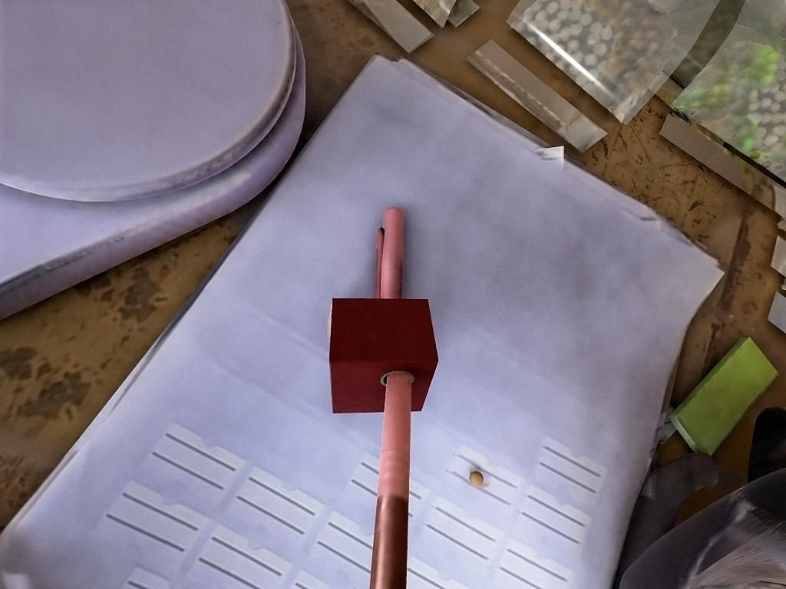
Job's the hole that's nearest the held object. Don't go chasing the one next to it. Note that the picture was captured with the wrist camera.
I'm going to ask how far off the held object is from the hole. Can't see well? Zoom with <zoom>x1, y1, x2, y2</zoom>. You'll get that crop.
<zoom>330, 290, 500, 460</zoom>
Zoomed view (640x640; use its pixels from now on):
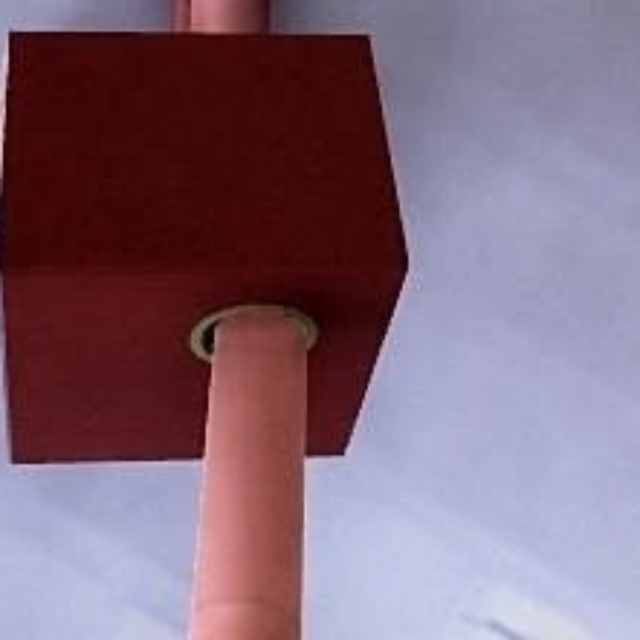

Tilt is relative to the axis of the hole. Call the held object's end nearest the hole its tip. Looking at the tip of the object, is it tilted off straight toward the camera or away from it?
Away

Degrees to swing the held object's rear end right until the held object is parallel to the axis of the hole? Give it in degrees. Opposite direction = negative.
+7

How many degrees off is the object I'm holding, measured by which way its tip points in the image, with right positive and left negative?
7°

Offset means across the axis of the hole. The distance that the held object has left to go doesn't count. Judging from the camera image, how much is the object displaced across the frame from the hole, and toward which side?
1 mm toward the right

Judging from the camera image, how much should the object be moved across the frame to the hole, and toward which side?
1 mm toward the left

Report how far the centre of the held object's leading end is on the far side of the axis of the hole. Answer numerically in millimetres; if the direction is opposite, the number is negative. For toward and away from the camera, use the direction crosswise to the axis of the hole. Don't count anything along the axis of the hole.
-4

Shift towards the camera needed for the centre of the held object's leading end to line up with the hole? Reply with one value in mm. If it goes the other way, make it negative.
-4

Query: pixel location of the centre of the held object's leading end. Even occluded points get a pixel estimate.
(261, 323)

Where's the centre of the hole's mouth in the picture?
(253, 337)

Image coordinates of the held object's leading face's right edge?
(307, 324)

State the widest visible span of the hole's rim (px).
105 px

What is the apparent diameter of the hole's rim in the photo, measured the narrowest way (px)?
52 px

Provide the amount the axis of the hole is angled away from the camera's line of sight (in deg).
61°

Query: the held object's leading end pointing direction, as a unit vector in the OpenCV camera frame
[0.06, -0.71, 0.71]

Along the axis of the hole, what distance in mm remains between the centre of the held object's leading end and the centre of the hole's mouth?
1 mm

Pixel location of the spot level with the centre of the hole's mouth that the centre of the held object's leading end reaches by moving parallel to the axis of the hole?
(259, 307)

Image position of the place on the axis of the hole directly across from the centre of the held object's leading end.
(254, 353)
